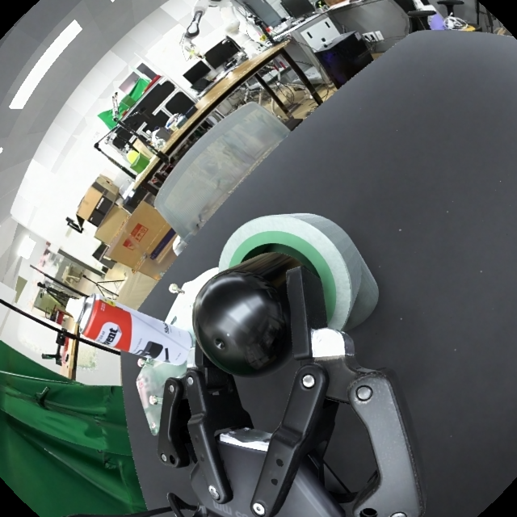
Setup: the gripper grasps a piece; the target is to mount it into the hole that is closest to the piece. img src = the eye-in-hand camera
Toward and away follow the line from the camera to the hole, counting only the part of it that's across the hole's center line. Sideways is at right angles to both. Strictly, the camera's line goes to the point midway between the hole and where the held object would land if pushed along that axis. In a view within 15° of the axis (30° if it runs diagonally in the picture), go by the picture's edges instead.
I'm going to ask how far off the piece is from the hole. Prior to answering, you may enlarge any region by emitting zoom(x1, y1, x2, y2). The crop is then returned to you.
zoom(160, 200, 360, 400)
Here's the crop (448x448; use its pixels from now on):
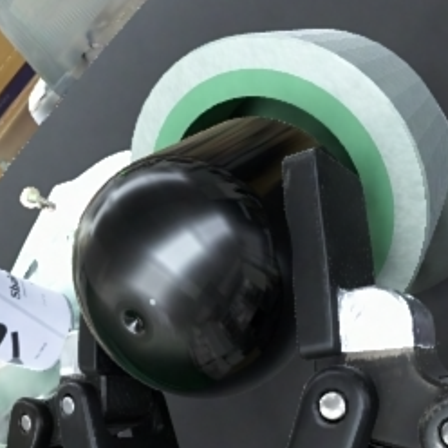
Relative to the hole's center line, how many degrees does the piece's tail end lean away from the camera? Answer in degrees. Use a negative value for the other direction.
-1
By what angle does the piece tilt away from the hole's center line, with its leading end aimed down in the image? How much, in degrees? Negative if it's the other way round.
-1
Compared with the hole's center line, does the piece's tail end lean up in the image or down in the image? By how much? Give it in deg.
Down, 1 degree
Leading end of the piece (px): (261, 219)
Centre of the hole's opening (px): (259, 205)
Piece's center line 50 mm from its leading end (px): (144, 314)
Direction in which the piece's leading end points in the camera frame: [0.49, -0.20, 0.85]
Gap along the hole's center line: 0.003 m
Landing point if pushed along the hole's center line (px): (266, 216)
